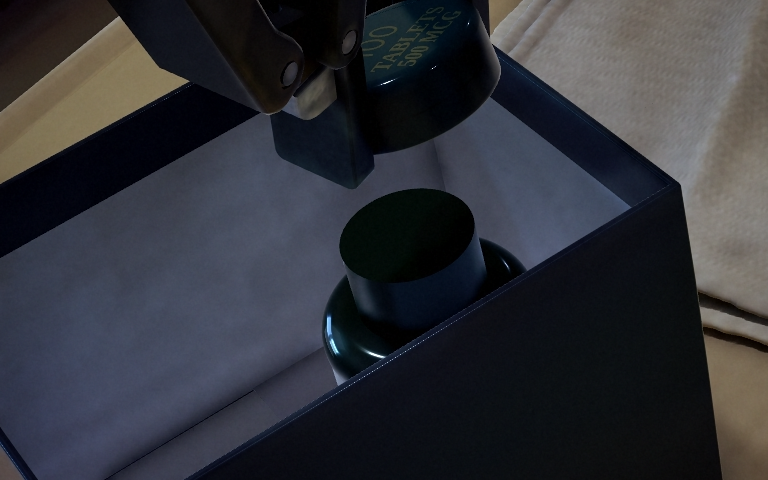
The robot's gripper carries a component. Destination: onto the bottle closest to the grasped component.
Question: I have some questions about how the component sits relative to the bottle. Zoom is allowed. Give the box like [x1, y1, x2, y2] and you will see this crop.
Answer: [280, 20, 630, 370]
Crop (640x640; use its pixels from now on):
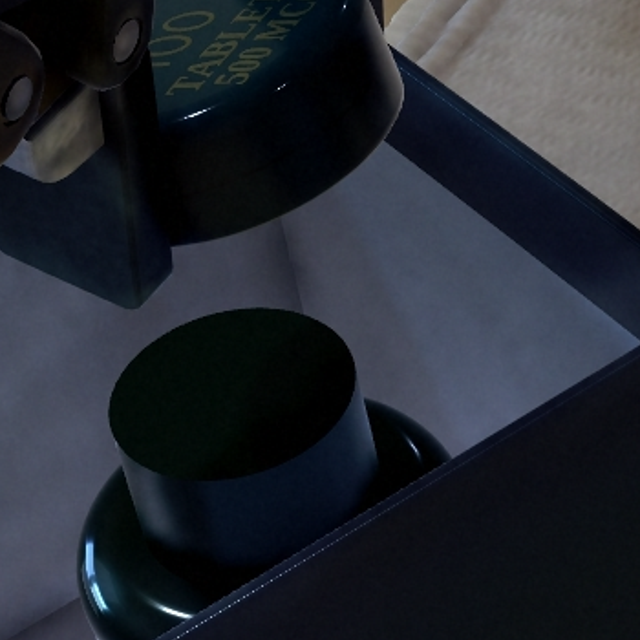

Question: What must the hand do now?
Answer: Tilt the component's top 10 deg to the right and 11 deg toward the viewer, pivoting on its bottom. Move the component 9.5 mm to the left and 5.5 mm toward the viewer. Then slide it straight on.
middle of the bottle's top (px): (231, 392)
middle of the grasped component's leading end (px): (250, 150)
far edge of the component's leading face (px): (235, 80)
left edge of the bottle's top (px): (108, 425)
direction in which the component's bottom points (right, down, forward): [0.39, 0.78, 0.48]
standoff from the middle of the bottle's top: 30.7 mm
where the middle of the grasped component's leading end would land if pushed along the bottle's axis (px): (299, 343)
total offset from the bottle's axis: 11.0 mm
